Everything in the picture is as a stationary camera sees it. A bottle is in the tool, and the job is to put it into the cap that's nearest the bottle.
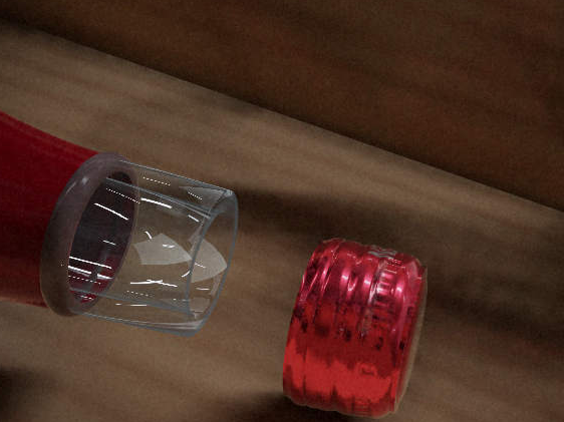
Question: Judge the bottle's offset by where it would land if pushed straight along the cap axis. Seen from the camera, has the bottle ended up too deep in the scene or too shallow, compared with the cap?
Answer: Too shallow
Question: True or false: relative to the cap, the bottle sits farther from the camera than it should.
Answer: False
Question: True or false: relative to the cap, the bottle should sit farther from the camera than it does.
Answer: True
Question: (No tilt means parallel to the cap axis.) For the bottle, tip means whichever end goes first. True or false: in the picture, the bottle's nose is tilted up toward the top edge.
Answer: False
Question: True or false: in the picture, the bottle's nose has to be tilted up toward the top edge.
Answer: True
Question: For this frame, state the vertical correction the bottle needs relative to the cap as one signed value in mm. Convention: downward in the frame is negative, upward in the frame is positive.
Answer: -5 mm
